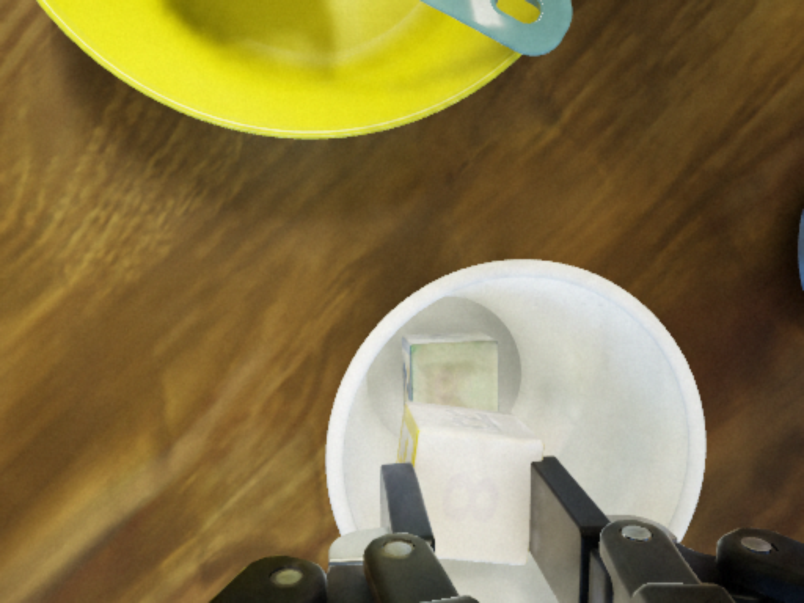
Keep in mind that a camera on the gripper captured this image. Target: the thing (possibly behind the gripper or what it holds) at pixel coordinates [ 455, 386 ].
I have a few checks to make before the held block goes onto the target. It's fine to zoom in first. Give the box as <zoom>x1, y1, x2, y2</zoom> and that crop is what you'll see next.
<zoom>280, 290, 540, 550</zoom>
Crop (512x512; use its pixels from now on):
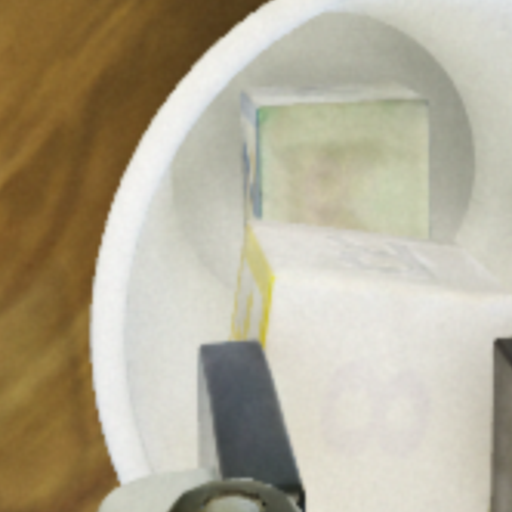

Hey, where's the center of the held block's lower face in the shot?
(338, 335)

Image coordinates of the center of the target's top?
(345, 189)

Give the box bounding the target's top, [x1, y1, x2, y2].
[256, 97, 433, 280]

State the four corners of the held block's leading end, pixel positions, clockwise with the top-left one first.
(244, 216), (460, 240), (428, 452), (215, 431)

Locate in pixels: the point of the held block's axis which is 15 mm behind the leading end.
(358, 373)

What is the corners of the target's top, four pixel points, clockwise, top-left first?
(256, 105), (430, 97), (433, 270), (261, 280)

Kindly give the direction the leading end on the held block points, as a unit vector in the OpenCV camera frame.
[-0.10, -0.09, 0.99]

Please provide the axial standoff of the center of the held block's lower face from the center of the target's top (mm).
52.5

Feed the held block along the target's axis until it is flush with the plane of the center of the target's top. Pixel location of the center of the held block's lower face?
(284, 245)

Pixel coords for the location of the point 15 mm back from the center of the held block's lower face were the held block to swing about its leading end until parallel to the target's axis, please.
(359, 371)

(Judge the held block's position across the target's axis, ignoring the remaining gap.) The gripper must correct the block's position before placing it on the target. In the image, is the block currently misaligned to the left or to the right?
To the left

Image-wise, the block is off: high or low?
Low

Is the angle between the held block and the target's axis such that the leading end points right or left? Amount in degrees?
0.1 deg right

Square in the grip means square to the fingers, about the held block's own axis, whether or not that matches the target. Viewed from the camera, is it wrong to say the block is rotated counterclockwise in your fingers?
Yes

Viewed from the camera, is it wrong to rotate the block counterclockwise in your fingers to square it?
No

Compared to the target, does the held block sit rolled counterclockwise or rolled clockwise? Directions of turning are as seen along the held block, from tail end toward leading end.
clockwise

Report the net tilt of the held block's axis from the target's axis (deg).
0.7
